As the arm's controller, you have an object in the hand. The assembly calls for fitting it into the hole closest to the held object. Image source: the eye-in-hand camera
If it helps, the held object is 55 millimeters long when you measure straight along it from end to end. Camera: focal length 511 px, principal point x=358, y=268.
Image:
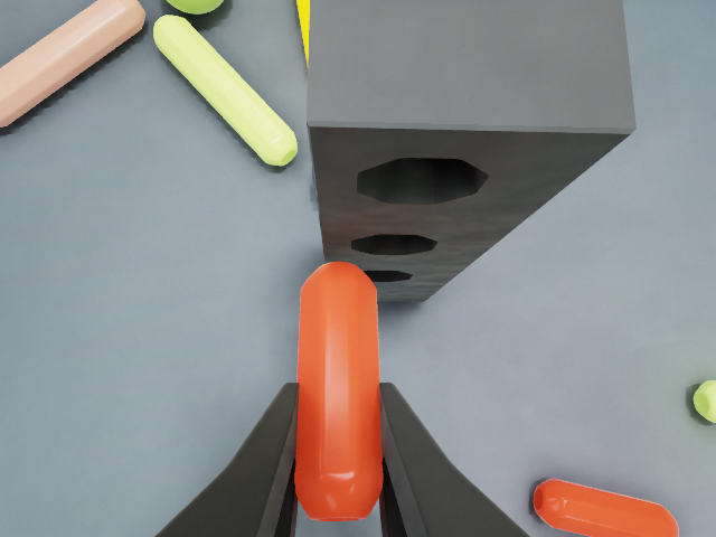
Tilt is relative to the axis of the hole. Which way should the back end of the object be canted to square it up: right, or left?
It should be canted left.
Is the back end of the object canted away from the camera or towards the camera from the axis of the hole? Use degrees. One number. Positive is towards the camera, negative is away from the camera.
19
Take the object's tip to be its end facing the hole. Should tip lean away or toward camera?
toward
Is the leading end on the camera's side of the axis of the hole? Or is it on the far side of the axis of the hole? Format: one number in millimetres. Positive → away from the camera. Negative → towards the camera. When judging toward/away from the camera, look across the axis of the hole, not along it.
-0.3
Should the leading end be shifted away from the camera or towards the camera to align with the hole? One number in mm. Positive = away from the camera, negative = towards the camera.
0.3
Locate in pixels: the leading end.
x=338, y=272
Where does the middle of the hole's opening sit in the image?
x=393, y=245
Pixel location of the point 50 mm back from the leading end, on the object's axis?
x=338, y=493
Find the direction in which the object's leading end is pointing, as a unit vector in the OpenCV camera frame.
[-0.02, -0.87, 0.50]
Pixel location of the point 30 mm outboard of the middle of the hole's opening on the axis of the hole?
x=394, y=368
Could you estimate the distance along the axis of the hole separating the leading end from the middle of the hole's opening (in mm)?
6.9 mm
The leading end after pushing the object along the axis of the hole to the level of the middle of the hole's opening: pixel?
x=339, y=245
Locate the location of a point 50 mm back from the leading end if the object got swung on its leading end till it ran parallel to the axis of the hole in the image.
x=335, y=489
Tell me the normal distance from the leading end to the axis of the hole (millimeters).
13.4 mm
